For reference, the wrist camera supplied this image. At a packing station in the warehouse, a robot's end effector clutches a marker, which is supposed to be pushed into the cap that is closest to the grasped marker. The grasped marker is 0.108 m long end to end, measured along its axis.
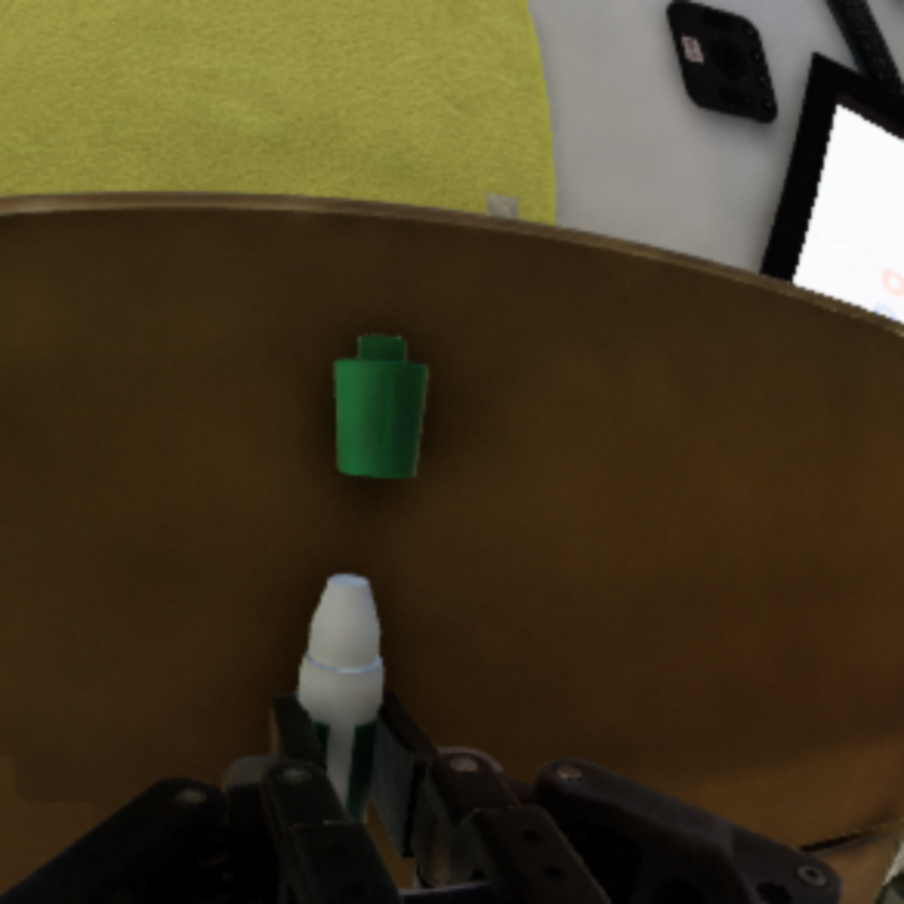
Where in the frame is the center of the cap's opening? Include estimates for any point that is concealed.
(376, 472)

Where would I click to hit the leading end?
(348, 580)

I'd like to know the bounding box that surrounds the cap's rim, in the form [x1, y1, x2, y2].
[341, 468, 411, 477]

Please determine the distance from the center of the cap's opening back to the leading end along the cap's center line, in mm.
21.1

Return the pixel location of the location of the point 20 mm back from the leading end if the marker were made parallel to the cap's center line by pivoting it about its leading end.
(341, 672)

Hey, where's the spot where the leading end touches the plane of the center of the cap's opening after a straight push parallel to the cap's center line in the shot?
(355, 476)

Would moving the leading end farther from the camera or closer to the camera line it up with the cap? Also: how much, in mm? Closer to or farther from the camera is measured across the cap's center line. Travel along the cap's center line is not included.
Hard to tell from this view: somewhere between 4.0 mm farther and 31.0 mm farther. A closer look or another angle would help.

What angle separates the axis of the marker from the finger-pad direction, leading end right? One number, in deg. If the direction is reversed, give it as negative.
0.6
